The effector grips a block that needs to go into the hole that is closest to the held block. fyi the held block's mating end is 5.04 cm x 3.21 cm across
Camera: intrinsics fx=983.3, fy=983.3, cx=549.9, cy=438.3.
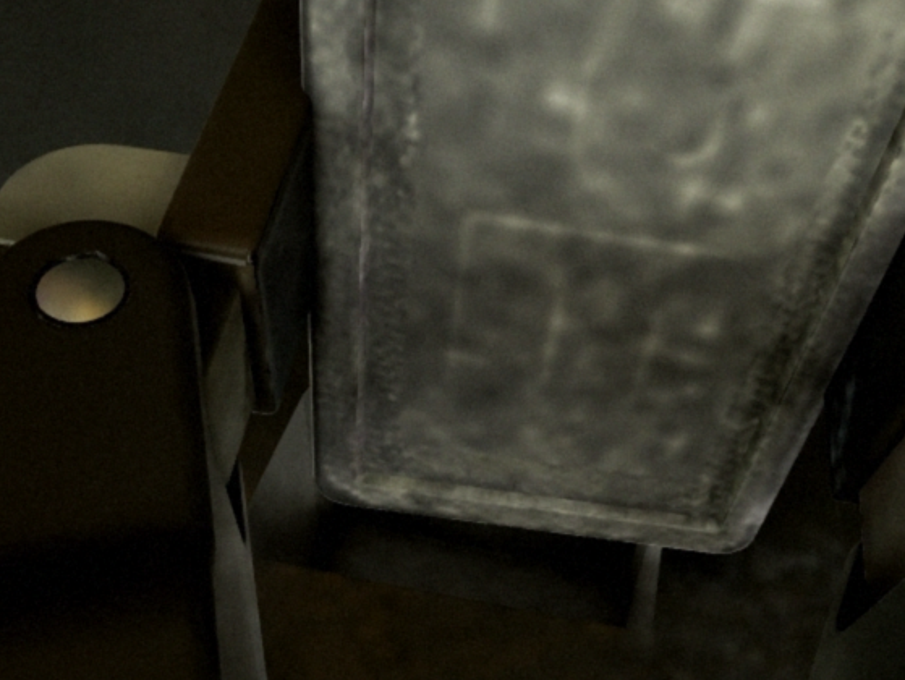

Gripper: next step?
Tilt the block's tail end 3 degrees left, pivoting on its leading end. Turn it 6 degrees clockwise, as seen from its tail end. Shift the block 9 mm left and 2 mm towards the camera. Then push it straight in.
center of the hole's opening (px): [467, 489]
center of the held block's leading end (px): [541, 436]
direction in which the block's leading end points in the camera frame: [-0.16, 0.66, 0.73]
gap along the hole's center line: 9 mm
